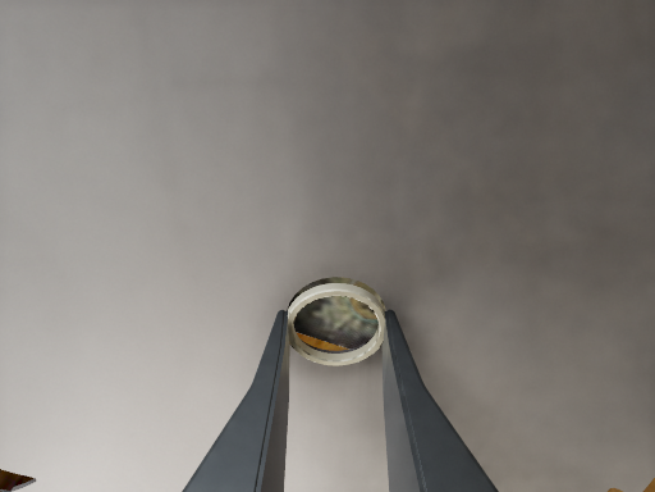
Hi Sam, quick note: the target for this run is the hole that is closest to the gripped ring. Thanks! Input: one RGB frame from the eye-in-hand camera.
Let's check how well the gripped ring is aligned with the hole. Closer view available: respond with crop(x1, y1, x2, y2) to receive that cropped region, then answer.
crop(260, 240, 450, 430)
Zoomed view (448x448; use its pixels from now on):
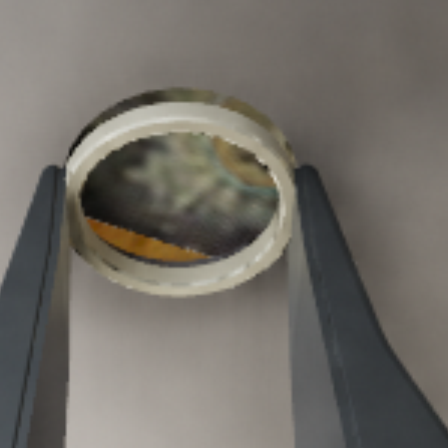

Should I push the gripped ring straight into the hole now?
Yes. It's lined up and straight, so guide it straight in.

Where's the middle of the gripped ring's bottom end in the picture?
(179, 195)

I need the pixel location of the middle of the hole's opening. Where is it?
(180, 184)

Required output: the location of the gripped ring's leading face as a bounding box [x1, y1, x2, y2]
[62, 101, 297, 279]

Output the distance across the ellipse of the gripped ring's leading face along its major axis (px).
236 px

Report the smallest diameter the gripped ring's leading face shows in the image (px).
177 px

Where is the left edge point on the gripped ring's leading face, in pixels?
(61, 198)

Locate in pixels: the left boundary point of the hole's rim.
(62, 187)

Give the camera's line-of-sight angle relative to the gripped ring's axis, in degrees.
42°

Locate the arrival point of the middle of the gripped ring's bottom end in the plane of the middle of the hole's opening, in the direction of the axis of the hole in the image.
(179, 186)
